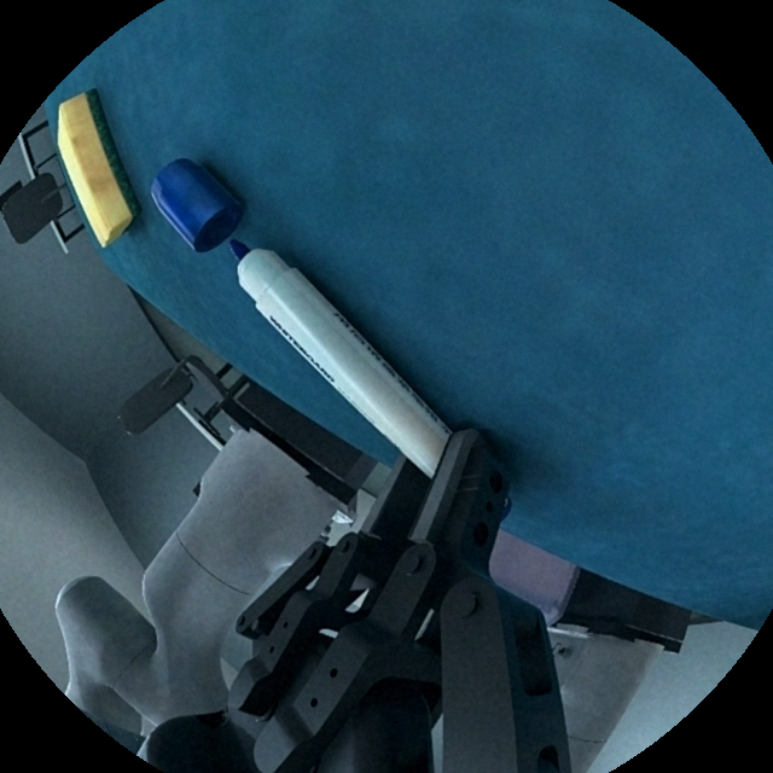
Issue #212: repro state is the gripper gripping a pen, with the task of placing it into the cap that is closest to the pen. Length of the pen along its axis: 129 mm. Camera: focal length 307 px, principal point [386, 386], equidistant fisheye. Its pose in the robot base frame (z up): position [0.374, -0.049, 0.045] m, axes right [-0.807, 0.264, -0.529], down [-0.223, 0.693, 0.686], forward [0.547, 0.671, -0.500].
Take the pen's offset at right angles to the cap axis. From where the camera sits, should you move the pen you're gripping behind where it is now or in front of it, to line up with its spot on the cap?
Behind
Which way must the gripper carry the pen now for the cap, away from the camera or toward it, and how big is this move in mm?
Away from the camera, 2.3 mm.
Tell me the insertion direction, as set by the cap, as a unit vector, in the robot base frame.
[0.54, -0.84, 0.01]
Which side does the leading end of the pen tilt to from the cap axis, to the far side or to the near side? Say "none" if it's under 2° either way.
none
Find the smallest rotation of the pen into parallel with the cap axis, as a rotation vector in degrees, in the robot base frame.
[0, 0, -1]
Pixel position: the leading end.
[231, 241]
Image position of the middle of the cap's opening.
[219, 229]
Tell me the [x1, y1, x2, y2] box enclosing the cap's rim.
[201, 212, 237, 246]
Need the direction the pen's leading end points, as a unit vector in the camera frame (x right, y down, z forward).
[-0.67, -0.69, -0.26]
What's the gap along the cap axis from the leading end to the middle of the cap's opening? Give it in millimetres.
7.1 mm
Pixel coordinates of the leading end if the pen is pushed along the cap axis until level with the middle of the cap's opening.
[217, 226]
